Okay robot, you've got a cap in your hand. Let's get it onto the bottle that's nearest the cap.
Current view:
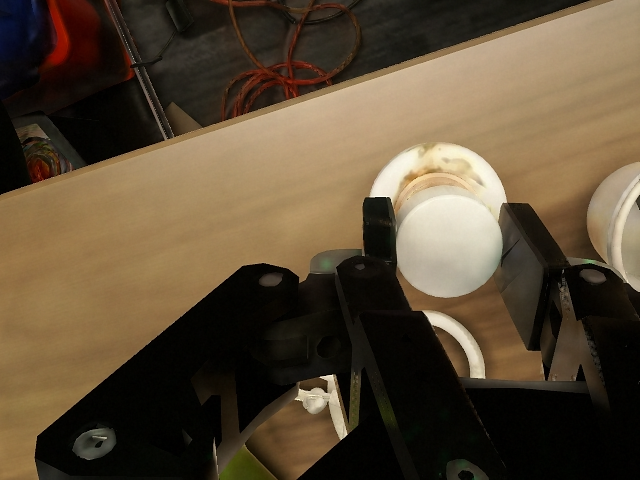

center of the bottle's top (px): [439, 220]
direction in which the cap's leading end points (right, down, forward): [0.04, -0.26, 0.96]
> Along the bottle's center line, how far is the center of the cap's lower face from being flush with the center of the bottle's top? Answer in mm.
Unclear when looking along the axis: roughly 0 to 16 mm. A look from the side would settle it.
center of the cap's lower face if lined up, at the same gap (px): [440, 224]
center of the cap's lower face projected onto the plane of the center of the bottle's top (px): [441, 231]
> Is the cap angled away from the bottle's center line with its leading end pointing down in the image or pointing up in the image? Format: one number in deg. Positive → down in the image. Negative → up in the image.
-6.3
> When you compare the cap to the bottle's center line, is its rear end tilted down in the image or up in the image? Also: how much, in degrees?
down, 6.3°
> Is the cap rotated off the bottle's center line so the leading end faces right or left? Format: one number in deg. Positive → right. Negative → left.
-5.9
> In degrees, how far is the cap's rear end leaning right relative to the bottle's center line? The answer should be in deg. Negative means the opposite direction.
5.9
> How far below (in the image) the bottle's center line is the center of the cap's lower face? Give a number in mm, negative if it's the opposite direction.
3.0
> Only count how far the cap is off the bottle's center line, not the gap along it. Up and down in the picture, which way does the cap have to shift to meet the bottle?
Up
